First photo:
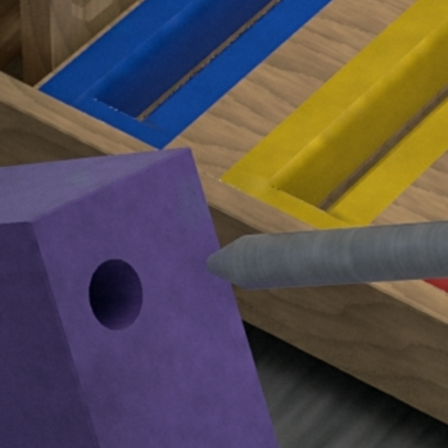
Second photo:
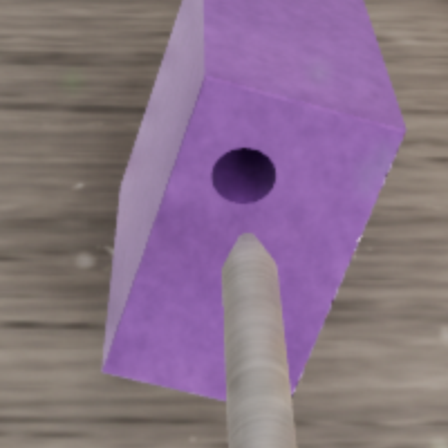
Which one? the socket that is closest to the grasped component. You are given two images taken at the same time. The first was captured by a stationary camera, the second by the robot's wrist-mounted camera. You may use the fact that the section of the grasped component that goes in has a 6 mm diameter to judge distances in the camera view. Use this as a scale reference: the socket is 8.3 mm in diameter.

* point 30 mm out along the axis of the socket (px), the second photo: [255, 328]
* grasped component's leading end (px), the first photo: [211, 264]
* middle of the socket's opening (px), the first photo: [116, 294]
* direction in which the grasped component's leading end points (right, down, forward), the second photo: [-0.03, -0.40, 0.92]
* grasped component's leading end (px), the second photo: [247, 239]
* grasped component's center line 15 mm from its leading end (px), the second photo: [253, 326]
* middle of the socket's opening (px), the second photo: [243, 176]
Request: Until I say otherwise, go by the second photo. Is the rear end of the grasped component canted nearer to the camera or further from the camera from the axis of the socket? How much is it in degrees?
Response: 0.5 degrees further
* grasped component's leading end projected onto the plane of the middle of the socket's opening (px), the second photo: [240, 153]
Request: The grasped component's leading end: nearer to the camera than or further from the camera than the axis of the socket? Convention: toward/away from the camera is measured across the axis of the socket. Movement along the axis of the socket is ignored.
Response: nearer
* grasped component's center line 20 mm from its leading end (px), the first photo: [338, 256]
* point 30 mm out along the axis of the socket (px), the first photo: [297, 281]
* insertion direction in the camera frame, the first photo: [-0.71, 0.07, 0.70]
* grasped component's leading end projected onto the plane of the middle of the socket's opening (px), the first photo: [99, 273]
